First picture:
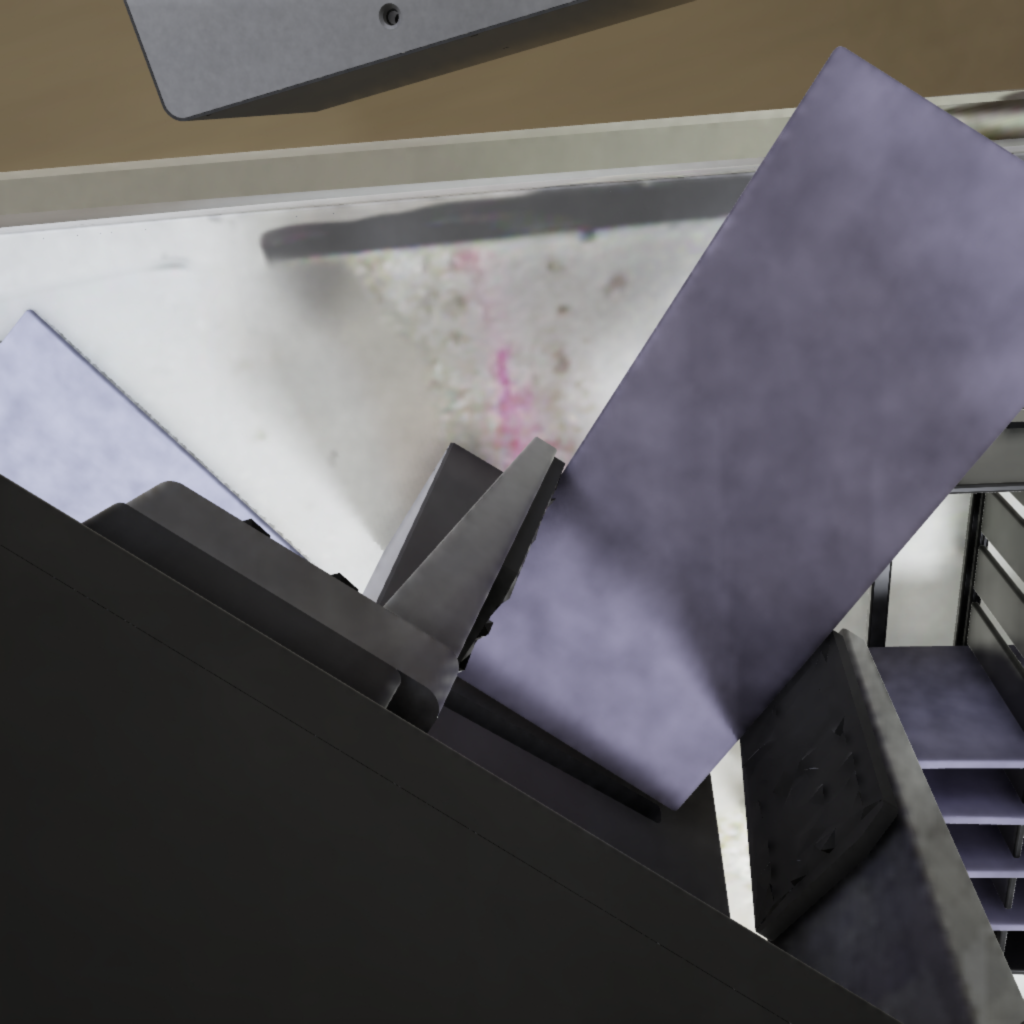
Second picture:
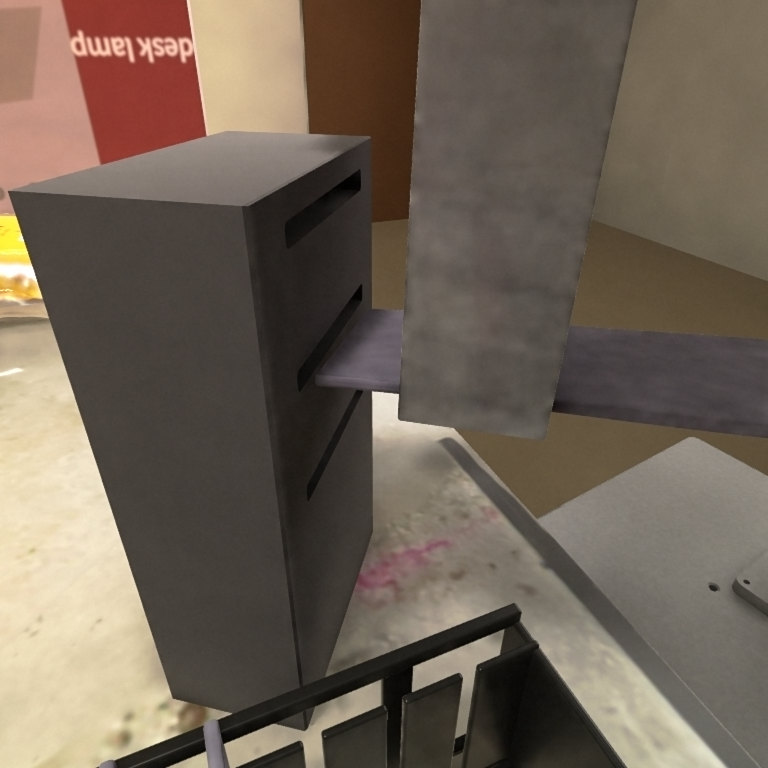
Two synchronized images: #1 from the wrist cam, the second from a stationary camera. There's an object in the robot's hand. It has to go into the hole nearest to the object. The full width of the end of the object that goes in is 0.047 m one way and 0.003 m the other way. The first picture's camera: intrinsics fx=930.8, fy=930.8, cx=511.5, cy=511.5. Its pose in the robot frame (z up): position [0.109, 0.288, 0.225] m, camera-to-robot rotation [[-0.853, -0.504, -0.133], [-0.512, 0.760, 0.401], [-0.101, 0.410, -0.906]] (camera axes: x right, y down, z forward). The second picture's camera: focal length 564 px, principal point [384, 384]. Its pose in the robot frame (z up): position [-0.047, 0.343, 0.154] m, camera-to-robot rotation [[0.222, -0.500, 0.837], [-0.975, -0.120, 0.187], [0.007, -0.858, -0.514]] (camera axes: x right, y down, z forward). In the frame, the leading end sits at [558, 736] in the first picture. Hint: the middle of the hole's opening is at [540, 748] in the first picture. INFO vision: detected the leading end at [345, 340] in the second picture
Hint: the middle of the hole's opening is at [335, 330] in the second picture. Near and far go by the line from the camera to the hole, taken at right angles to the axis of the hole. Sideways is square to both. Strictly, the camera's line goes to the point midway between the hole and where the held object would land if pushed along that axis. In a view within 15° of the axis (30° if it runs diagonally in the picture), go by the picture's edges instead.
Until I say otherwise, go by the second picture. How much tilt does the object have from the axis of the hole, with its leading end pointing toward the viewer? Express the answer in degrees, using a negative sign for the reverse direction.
2
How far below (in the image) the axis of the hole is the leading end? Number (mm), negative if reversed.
2
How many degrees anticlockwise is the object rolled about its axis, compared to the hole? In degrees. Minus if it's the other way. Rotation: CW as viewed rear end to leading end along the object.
-7
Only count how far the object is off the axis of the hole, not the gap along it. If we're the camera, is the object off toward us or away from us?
toward us
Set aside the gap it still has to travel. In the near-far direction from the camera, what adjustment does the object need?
Move it farther from the camera.
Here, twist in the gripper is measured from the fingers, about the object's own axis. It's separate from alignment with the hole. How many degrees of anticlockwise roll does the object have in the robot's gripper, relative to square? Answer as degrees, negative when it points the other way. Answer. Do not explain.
-1
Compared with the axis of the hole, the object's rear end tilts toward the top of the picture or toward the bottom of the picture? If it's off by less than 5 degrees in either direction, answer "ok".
ok
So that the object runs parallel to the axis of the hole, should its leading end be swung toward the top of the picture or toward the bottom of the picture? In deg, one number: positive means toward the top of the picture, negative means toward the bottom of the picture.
1
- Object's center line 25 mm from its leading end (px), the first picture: [638, 629]
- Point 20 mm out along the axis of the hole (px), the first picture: [605, 666]
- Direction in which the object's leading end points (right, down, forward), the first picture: [-0.49, 0.78, 0.40]
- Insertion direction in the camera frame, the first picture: [-0.51, 0.76, 0.40]
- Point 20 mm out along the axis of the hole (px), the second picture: [421, 339]
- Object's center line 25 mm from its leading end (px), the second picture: [456, 351]
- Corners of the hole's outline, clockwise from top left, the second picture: [362, 282], [362, 299], [298, 394], [296, 372]
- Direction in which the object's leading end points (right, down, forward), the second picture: [-0.98, -0.11, 0.16]
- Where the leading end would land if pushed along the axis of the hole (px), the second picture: [333, 339]
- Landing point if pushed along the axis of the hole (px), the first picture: [549, 747]
